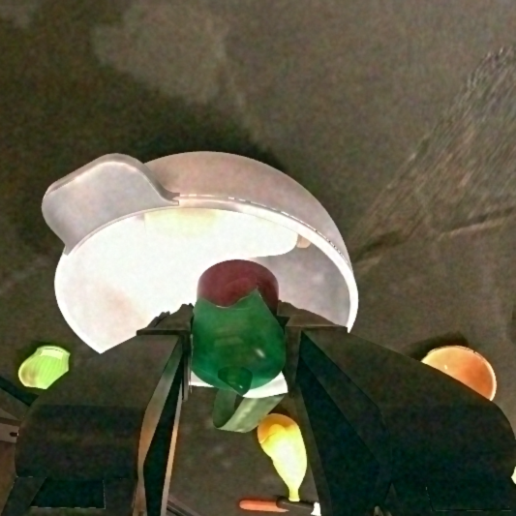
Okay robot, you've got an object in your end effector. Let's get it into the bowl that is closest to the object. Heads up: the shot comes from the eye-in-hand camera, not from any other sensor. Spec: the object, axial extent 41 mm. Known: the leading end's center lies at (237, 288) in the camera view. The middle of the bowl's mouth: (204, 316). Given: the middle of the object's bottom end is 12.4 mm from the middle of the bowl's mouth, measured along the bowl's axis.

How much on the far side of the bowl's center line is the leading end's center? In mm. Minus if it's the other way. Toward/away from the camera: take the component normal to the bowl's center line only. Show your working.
Leading end at (237, 288), bowl at (204, 316)
Gap along the axis ≈ 12.4 mm
Pushed straight in, it lands at (238, 261)
Its miss has a component of 56.9 px to the near side
Scale that way ≈ 1.67 px/mm
Offset = 56.9 / 1.67 = 34.1 mm
Answer: -34.1

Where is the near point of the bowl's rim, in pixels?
(205, 207)

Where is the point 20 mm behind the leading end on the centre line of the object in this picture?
(236, 334)

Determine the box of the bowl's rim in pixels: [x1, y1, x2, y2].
[62, 207, 347, 383]

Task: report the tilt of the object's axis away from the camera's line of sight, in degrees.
45

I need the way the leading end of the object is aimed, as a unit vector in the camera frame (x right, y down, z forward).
[0.06, -0.74, 0.67]

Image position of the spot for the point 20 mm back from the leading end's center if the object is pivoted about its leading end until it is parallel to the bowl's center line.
(236, 338)

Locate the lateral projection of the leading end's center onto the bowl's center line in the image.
(202, 342)
